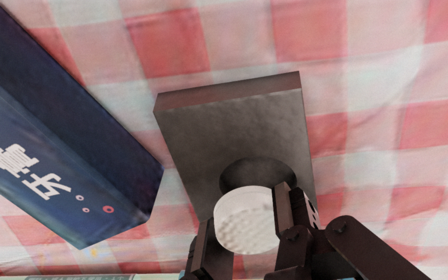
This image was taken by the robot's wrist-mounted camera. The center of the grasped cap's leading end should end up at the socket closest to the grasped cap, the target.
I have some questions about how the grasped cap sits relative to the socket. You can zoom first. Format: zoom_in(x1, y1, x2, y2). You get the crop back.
zoom_in(190, 70, 360, 240)
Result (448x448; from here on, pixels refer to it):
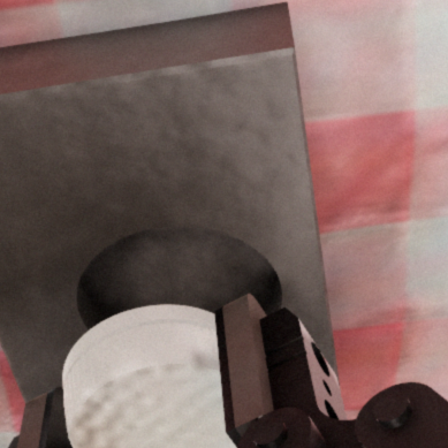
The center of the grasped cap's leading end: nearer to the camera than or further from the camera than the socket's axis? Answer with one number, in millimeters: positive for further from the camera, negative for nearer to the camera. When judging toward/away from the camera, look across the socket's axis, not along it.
3.7
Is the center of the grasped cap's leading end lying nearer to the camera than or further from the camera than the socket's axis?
further
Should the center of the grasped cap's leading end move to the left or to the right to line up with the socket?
right
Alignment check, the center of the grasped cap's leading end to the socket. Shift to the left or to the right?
right
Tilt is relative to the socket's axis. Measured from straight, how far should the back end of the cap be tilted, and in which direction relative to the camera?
2°, away from the camera
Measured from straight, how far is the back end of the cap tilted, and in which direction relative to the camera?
2°, toward the camera
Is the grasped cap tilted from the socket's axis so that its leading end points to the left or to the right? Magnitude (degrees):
left, 7°
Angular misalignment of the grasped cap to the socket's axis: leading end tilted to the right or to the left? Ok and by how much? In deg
left, 7°
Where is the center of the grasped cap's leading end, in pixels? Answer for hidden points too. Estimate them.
(157, 371)
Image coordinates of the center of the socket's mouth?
(178, 301)
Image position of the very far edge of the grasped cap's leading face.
(158, 432)
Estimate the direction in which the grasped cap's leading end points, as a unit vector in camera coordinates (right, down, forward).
[-0.07, -0.62, 0.78]
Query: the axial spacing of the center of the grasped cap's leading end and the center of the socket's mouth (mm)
14.7 mm
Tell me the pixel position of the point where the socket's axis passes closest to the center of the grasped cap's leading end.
(179, 359)
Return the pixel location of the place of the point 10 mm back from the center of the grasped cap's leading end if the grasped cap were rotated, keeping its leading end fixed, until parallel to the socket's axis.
(156, 414)
